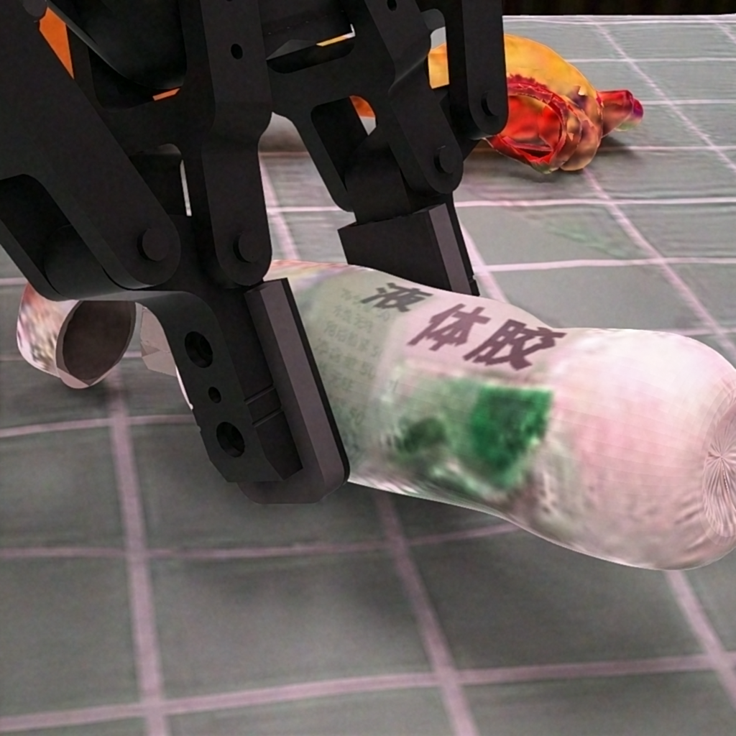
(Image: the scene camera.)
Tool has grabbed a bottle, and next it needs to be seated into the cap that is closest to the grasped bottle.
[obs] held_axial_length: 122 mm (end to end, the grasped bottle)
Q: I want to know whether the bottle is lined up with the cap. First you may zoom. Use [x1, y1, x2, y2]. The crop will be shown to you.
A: [20, 90, 440, 510]
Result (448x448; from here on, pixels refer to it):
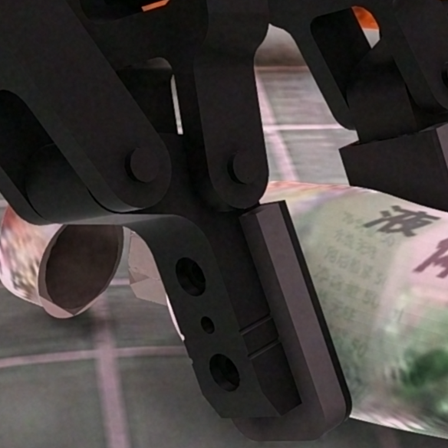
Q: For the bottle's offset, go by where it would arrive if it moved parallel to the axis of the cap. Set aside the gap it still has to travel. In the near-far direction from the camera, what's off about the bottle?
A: It's too far from the camera.
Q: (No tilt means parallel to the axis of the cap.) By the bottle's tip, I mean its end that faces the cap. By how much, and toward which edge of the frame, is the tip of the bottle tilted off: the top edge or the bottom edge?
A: 7° toward the bottom edge
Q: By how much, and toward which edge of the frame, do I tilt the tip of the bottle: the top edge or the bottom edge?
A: 7° toward the top edge
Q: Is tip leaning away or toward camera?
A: away
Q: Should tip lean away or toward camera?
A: toward
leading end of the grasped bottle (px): (157, 251)
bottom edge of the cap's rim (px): (61, 307)
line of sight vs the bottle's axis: 47°
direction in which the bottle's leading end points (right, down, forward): [-0.80, -0.19, 0.58]
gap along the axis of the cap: 13 mm
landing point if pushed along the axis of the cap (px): (104, 229)
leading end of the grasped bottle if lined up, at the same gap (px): (134, 283)
